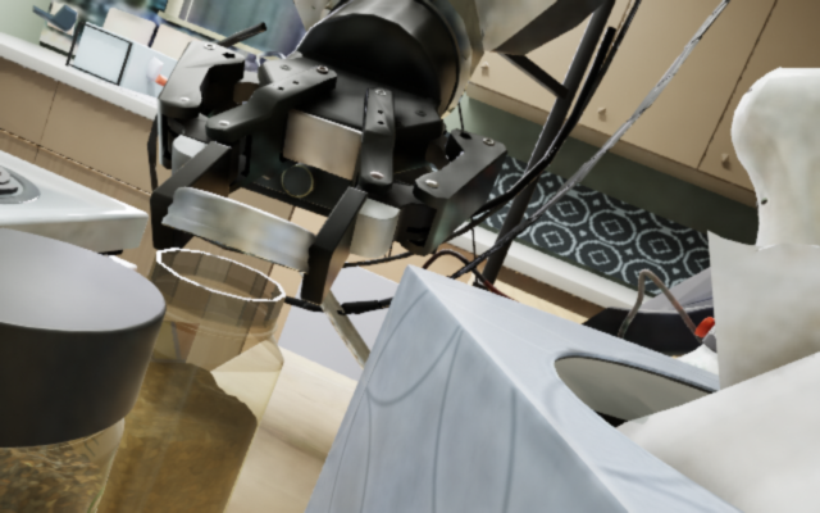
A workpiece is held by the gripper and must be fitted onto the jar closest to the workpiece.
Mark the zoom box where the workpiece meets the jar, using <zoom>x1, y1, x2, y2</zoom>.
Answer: <zoom>100, 120, 380, 400</zoom>
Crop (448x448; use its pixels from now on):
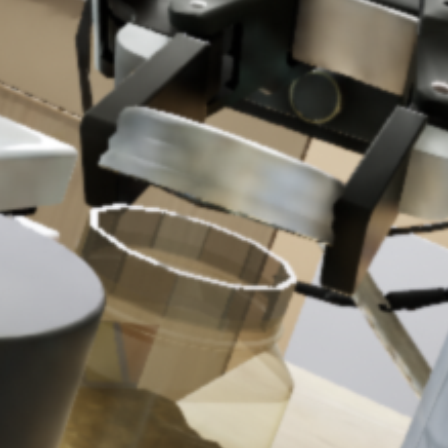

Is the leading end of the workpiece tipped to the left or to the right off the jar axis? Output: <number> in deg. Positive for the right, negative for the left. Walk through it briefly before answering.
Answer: Leading end at (220, 207)
10 mm back along its center line: (239, 156)
If it were straight, that would be at (238, 157)
The difference has a component of 0.5 px to the right
At about 5.66 px/mm, that's 0.5 / 5.66 = 0.1 mm
Its top leans asin(0.1 / 10) = 1° that way, so its leading end points to the left
Final answer: -1

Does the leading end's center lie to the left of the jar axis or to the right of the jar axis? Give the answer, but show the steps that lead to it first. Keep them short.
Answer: Leading end at (220, 207), jar at (196, 245)
Gap along the axis ≈ 7.7 mm
Pushed straight on, it lands at (206, 246)
Its miss has a component of 9.7 px to the right
Scale that way ≈ 5.66 px/mm
Offset = 9.7 / 5.66 = 1.7 mm
Final answer: Right

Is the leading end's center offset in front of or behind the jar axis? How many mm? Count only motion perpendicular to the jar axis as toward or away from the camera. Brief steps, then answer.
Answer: Leading end at (220, 207), jar at (196, 245)
Gap along the axis ≈ 7.7 mm
Pushed straight on, it lands at (206, 246)
Its miss has a component of 2.1 px away from the viewer
Scale that way ≈ 1.47 px/mm
Offset = 2.1 / 1.47 = 1.4 mm
Final answer: Behind, 1.4 mm

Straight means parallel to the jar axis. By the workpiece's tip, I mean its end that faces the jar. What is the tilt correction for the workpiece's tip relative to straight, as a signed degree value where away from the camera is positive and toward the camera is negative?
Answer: +14°

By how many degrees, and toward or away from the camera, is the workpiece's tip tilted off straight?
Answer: 14 degrees, toward the camera.
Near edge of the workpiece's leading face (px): (221, 206)
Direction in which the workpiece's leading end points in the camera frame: [-0.32, 0.94, -0.10]
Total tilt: 14 deg
